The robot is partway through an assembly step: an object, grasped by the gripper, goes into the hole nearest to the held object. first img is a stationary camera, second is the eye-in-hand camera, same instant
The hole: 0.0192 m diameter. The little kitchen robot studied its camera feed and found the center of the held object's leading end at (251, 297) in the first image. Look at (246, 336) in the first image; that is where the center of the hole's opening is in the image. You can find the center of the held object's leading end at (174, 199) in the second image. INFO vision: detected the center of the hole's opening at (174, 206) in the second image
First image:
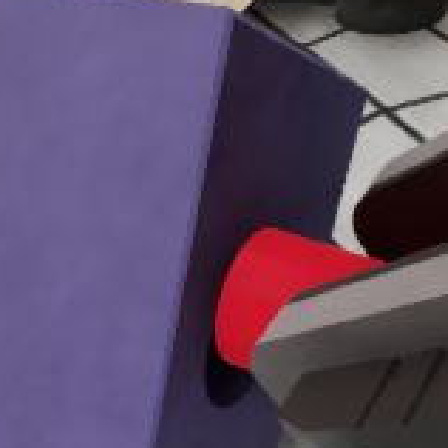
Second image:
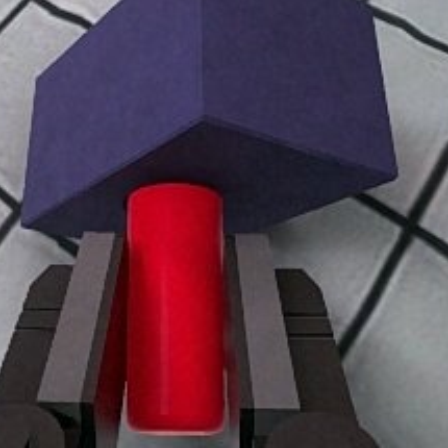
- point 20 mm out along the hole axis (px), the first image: (399, 391)
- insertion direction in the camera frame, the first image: [-0.86, -0.33, 0.40]
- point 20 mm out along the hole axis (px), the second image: (173, 318)
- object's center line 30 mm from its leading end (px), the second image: (175, 385)
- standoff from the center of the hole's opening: 1.3 mm
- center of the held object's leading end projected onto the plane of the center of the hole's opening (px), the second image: (174, 192)
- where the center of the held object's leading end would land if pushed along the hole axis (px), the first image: (242, 293)
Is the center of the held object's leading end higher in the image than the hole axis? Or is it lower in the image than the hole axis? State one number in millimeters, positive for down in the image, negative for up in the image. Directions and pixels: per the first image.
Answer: -4.7
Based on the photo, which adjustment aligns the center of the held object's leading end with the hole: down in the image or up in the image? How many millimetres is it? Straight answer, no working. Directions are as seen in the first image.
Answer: down, 4.7 mm
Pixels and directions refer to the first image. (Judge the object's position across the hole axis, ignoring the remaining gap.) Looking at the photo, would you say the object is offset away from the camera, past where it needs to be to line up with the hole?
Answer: No
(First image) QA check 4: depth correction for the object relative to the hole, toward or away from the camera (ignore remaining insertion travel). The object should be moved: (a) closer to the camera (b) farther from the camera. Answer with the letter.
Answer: b
